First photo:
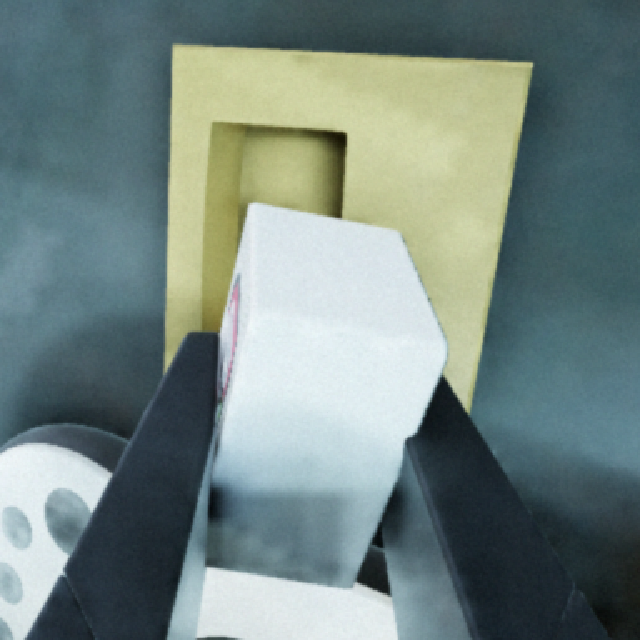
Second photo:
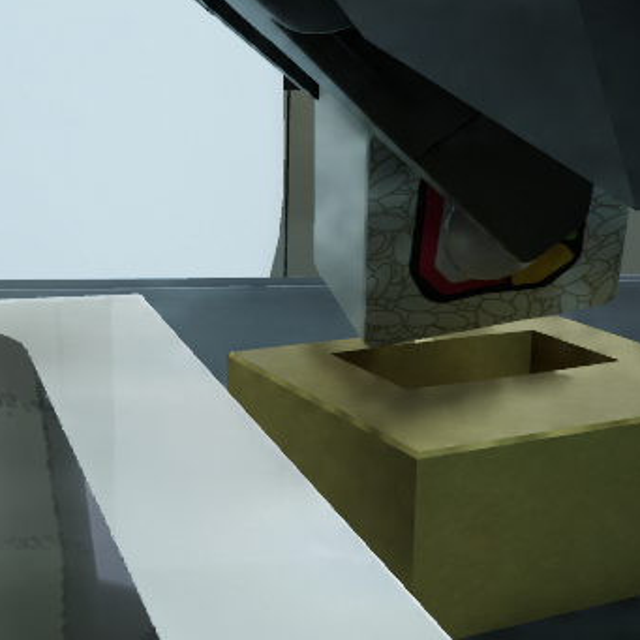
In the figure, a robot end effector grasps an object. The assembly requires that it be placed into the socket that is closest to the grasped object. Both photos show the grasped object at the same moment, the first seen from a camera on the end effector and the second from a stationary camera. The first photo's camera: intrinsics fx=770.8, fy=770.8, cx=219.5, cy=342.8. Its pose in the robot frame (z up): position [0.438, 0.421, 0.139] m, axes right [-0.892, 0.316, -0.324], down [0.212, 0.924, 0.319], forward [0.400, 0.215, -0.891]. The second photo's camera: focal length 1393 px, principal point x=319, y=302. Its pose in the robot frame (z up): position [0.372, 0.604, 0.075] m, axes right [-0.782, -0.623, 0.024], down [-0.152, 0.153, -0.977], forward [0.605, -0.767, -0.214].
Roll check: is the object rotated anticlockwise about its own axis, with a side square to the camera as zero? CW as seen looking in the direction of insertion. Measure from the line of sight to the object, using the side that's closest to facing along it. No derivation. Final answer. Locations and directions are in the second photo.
Yes
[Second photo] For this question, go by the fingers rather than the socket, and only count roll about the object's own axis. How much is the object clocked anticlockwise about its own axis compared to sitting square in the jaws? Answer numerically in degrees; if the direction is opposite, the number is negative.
-11
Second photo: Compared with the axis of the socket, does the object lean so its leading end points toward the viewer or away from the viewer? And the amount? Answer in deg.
Away, 20°
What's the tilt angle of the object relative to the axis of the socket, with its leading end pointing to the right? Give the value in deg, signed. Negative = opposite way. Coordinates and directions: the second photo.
-1
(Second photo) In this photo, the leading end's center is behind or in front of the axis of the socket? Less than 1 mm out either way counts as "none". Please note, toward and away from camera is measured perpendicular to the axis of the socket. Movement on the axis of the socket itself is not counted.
In front
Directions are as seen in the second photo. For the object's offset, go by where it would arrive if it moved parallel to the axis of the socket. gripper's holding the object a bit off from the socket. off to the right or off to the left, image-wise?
to the left
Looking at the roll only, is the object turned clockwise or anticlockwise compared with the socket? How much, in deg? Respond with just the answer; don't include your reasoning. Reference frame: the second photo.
Clockwise, 10°
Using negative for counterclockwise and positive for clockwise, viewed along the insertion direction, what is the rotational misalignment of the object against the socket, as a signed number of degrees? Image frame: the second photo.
+10°
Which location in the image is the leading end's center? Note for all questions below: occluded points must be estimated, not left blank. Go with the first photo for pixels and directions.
x=292, y=328
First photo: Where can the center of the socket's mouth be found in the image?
x=268, y=248
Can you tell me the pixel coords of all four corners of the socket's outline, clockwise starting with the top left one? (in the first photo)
x=208, y=120, x=350, y=132, x=325, y=369, x=198, y=347
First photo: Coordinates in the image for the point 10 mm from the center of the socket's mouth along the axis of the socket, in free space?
x=250, y=262
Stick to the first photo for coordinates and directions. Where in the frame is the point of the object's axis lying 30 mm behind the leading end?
x=305, y=466
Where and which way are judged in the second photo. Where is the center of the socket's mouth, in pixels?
x=475, y=357
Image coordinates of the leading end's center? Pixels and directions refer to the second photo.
x=462, y=287
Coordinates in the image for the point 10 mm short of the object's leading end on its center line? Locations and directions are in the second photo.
x=467, y=223
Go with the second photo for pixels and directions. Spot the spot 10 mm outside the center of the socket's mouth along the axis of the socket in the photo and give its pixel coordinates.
x=478, y=289
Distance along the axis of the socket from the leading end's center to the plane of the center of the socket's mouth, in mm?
12.4 mm
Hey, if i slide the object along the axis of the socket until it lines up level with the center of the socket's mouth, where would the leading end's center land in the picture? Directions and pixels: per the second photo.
x=458, y=375
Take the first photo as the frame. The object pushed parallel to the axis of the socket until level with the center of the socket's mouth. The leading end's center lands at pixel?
x=311, y=305
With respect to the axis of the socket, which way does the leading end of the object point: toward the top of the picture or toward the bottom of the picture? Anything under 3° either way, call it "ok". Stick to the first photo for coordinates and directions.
Up
